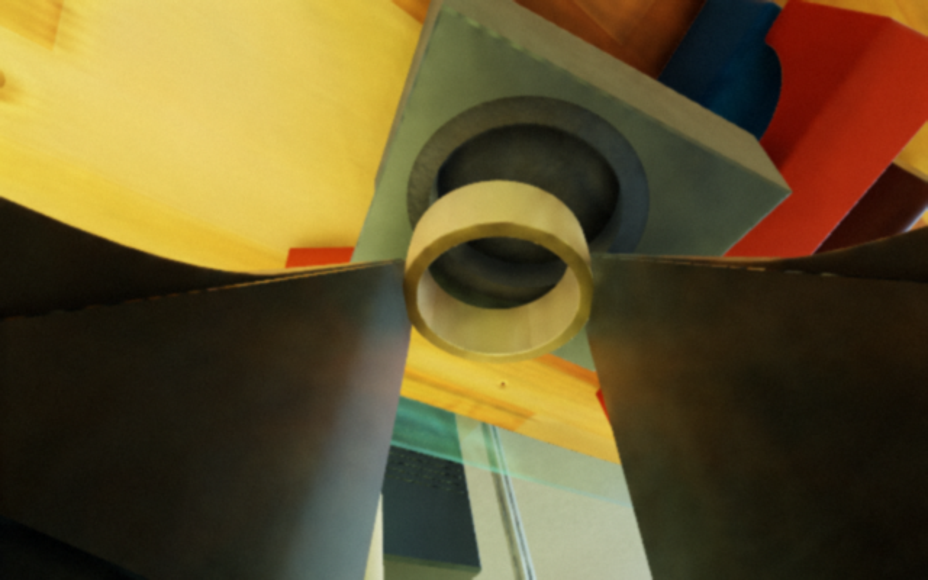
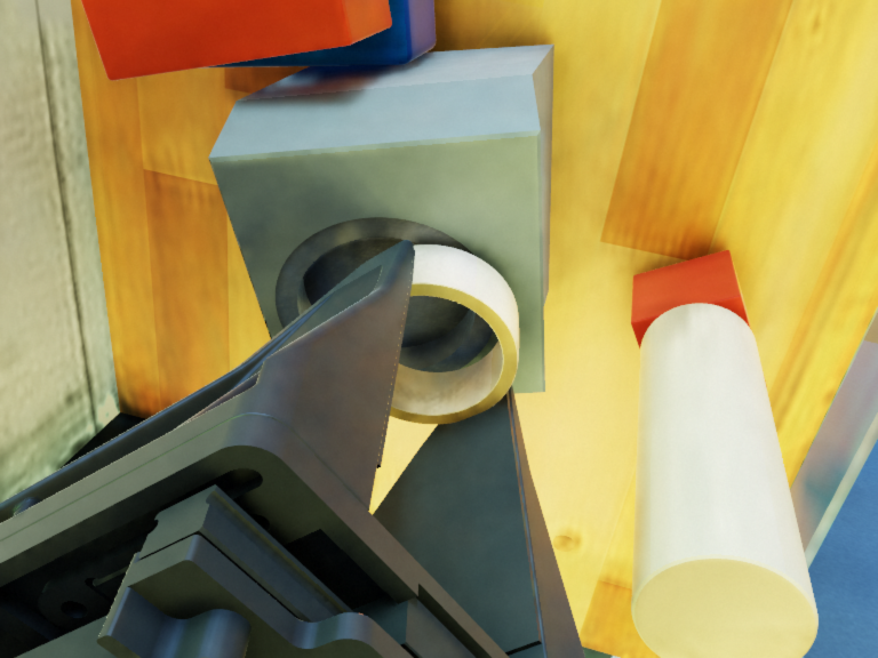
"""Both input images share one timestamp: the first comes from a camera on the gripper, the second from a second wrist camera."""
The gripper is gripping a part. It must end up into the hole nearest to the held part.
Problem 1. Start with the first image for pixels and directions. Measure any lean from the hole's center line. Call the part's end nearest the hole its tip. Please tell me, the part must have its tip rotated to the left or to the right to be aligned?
To the right.

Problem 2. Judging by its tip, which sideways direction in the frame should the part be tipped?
Right

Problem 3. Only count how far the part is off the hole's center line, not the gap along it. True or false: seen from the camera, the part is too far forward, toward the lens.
False

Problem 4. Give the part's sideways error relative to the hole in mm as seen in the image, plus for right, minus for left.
-4.5 mm
